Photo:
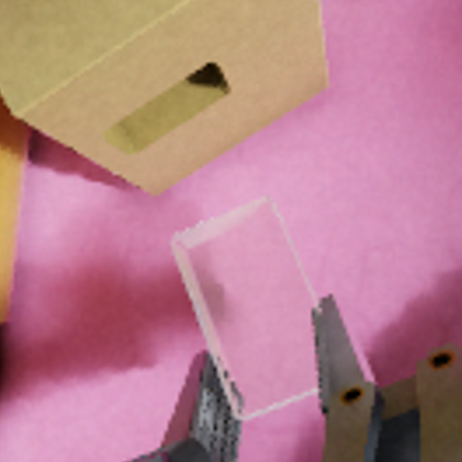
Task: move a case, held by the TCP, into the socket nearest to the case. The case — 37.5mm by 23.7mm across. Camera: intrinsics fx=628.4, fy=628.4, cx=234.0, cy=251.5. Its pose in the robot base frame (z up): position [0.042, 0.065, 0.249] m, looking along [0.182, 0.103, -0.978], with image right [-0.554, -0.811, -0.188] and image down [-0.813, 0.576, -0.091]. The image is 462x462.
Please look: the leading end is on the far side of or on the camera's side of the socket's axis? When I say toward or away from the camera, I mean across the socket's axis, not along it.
far side

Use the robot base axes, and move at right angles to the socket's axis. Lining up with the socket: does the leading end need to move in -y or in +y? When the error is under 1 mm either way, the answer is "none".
-y

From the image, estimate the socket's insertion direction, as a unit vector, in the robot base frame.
[1.00, -0.07, 0.00]

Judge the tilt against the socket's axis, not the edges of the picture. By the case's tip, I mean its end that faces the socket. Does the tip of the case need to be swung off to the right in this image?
No.

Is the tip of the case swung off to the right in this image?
Yes.

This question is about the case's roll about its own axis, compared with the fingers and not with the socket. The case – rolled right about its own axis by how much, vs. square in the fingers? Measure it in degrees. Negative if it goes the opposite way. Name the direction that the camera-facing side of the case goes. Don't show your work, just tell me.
8

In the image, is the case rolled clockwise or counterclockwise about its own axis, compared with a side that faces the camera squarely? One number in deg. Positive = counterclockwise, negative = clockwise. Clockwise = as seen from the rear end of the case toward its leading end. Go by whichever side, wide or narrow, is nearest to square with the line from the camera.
5

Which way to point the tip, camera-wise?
Toward the camera.

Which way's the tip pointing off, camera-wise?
Away from the camera.

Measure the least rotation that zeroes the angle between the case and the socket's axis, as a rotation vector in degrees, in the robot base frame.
[0, -7, 8]

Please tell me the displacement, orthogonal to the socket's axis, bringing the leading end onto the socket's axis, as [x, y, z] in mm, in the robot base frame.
[-0.3, -4.9, 22.1]
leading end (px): (223, 221)
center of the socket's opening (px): (169, 112)
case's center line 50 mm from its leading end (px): (279, 360)
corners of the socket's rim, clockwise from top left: (97, 135), (215, 58), (233, 91), (130, 157)
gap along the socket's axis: 33.9 mm
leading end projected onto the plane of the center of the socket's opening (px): (175, 139)
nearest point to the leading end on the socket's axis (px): (222, 202)
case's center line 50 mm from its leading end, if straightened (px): (300, 351)
